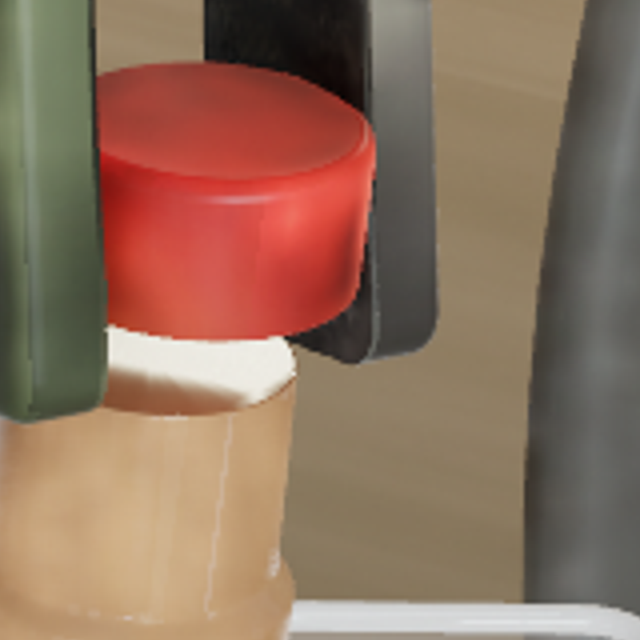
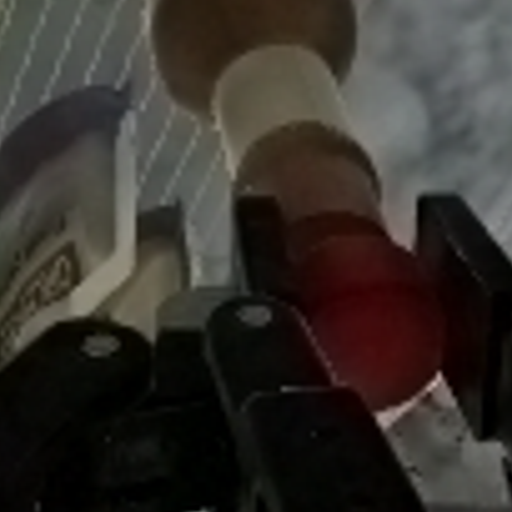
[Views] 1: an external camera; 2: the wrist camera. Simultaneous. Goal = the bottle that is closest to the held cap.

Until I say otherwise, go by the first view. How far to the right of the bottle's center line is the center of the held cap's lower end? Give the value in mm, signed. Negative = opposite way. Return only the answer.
+2.9
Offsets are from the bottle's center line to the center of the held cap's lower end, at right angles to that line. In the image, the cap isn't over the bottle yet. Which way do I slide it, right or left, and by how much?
Left, 2.9 mm
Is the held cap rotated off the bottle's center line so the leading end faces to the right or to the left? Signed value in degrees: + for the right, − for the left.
+3
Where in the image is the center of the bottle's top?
(148, 349)
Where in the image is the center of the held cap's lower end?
(195, 272)
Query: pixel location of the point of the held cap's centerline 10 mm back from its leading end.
(203, 148)
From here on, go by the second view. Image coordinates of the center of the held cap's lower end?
(351, 300)
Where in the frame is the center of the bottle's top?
(327, 268)
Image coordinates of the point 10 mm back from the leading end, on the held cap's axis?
(362, 343)
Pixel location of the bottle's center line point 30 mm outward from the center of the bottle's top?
(367, 409)
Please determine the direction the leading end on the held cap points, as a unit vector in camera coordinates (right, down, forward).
[-0.02, -0.45, 0.89]
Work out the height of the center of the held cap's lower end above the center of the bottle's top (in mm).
6.4
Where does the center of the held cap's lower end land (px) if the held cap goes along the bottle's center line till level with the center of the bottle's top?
(343, 273)
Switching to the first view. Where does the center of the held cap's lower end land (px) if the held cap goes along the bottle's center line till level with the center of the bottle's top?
(187, 351)
